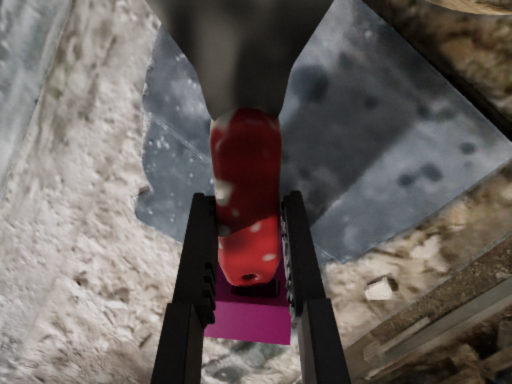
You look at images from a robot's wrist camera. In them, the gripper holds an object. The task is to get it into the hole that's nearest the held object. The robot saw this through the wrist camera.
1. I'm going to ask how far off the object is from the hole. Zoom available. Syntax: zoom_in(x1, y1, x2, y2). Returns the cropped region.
zoom_in(80, 124, 340, 384)
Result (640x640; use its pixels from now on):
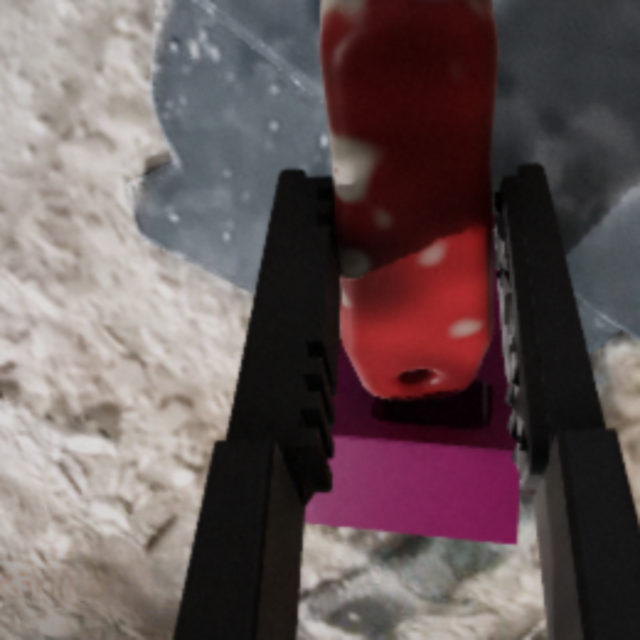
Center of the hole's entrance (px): (433, 400)
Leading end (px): (418, 371)
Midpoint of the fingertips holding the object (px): (413, 206)
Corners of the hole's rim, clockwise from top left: (382, 373), (494, 381), (489, 430), (368, 420)
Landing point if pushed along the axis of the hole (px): (418, 389)
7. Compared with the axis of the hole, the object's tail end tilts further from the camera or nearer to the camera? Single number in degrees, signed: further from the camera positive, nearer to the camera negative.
-28
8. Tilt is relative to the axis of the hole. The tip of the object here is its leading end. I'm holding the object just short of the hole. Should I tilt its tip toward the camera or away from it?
Toward the camera.
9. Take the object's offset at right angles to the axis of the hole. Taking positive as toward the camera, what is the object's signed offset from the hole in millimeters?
-3.3 mm
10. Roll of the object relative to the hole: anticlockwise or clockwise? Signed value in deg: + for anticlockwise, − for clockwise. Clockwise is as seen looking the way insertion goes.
11
